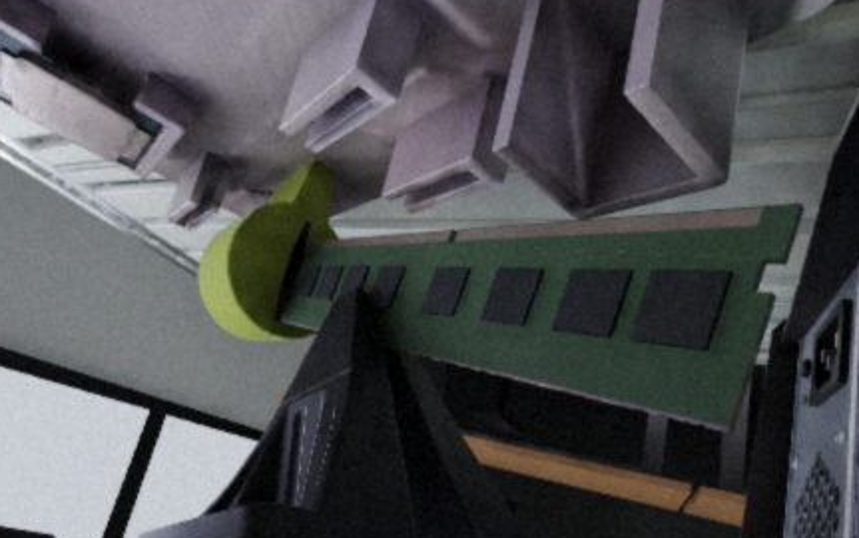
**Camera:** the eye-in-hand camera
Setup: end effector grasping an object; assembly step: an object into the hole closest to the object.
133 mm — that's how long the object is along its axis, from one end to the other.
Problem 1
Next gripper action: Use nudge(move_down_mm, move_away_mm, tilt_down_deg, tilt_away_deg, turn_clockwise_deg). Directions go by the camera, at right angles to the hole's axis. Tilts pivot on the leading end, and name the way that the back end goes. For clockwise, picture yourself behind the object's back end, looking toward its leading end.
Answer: nudge(-4.2, 2.1, -8, 6, 0)
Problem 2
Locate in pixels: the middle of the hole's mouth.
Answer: (292, 270)
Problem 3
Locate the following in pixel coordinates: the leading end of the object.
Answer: (297, 281)
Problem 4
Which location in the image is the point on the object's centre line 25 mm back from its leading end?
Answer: (332, 284)
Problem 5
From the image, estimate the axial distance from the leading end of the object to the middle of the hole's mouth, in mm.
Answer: 4.8 mm
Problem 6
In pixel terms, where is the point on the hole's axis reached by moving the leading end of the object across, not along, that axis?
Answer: (299, 268)
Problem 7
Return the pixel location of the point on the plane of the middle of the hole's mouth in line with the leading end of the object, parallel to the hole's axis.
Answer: (290, 283)
